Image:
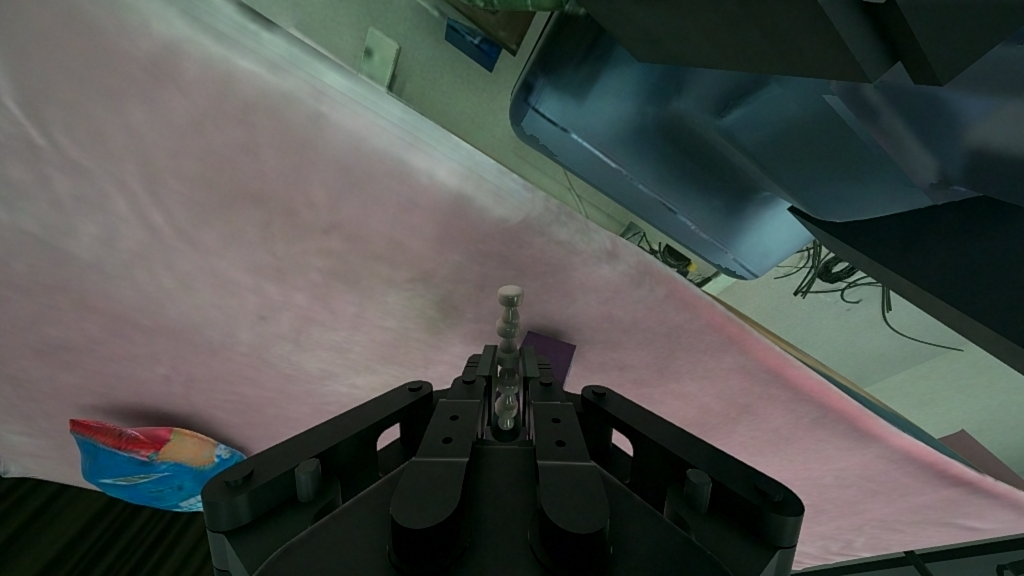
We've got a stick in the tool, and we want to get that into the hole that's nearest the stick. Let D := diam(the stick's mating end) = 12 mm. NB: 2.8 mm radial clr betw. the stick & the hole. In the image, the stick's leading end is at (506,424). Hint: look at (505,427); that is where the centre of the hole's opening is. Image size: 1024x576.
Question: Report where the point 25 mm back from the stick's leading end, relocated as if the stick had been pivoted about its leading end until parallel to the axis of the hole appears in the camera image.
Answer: (506,399)
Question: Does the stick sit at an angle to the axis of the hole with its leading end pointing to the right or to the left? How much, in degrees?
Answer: 0°
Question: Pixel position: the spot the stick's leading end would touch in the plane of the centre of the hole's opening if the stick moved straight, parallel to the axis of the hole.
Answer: (506,427)
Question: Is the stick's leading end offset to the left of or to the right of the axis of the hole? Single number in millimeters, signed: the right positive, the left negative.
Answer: 0
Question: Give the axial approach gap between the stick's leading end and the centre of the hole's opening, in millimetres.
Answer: 3 mm
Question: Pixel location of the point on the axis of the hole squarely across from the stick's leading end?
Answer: (505,424)
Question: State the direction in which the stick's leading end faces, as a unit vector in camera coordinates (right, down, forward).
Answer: [-0.02, 0.92, 0.40]
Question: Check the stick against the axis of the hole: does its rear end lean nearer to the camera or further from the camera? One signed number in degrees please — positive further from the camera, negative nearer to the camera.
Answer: 14
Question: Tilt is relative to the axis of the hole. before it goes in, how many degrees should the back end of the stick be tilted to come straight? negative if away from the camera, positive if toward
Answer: +14°
